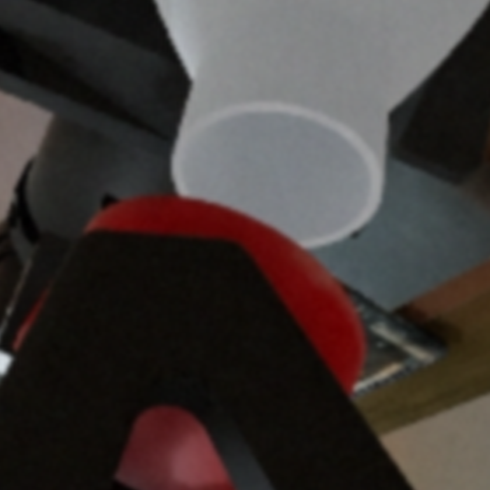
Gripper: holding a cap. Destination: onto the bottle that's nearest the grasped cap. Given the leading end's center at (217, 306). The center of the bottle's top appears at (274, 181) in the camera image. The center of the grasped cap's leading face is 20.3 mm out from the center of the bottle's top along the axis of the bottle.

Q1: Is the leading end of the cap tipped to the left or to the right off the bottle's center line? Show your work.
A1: Leading end at (217, 306)
10 mm back along its center line: (177, 383)
If it were straight, that would be at (198, 390)
The difference has a component of 22.2 px to the left
At about 10.49 px/mm, that's 22.2 / 10.49 = 2.1 mm
Its rear end leans asin(2.1 / 10) = 12° that way, so its leading end points to the right
So: right

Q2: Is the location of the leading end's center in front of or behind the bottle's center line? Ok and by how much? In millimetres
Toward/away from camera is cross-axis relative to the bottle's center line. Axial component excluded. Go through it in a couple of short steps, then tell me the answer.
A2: Leading end at (217, 306), bottle at (274, 181)
Gap along the axis ≈ 20.3 mm
Pushed straight on, it lands at (248, 164)
Its miss has a component of 11.6 px toward the viewer
Scale that way ≈ 5.91 px/mm
Offset = 11.6 / 5.91 = 2.0 mm
So: in front, 2.0 mm

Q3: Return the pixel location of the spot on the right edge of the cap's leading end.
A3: (363, 365)

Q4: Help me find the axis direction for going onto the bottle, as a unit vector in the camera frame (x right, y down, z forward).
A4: [0.22, -0.74, 0.63]

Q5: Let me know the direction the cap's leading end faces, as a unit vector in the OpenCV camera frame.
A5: [0.42, -0.67, 0.61]
